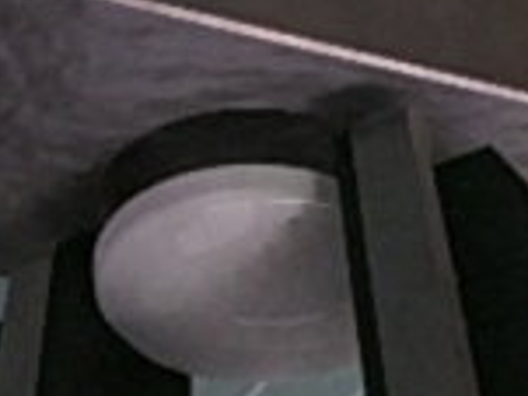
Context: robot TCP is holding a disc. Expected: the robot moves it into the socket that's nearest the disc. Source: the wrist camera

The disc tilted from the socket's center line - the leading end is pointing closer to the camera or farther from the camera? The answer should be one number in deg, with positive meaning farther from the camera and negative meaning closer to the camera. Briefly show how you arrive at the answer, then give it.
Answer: If it were straight, the disc would be seen about 56° from end-on
It's seen about 51° from end-on
Its back end leans 56 - 51 = 5° closer to the camera, so its leading end points farther from the camera
Final answer: 5
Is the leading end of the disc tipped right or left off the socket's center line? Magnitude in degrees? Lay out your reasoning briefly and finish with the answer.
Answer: Leading end at (253, 228)
10 mm back along its center line: (254, 315)
If it were straight, that would be at (257, 321)
The difference has a component of 2.7 px left
At about 11.17 px/mm, that's 2.7 / 11.17 = 0.2 mm
Its back end leans asin(0.2 / 10) = 1° that way, so its leading end points right
Final answer: 1° right
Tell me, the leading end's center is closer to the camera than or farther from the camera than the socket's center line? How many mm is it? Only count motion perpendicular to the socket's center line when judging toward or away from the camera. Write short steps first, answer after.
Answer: Leading end at (253, 228), socket at (247, 204)
Gap along the axis ≈ 4.5 mm
Pushed straight in, it lands at (251, 189)
Its miss has a component of 15.3 px closer to the camera
Scale that way ≈ 5.82 px/mm
Offset = 15.3 / 5.82 = 2.6 mm
Final answer: 2.6 mm closer
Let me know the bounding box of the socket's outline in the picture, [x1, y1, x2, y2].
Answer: [96, 108, 399, 283]
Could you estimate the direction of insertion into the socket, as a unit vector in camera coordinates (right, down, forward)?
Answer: [0.00, -0.76, 0.65]
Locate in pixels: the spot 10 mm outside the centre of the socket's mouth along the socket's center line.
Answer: (250, 292)
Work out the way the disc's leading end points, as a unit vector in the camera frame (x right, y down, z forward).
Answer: [0.03, -0.70, 0.71]
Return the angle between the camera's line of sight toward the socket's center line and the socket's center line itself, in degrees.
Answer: 55
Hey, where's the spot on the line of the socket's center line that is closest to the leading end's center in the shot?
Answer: (248, 243)
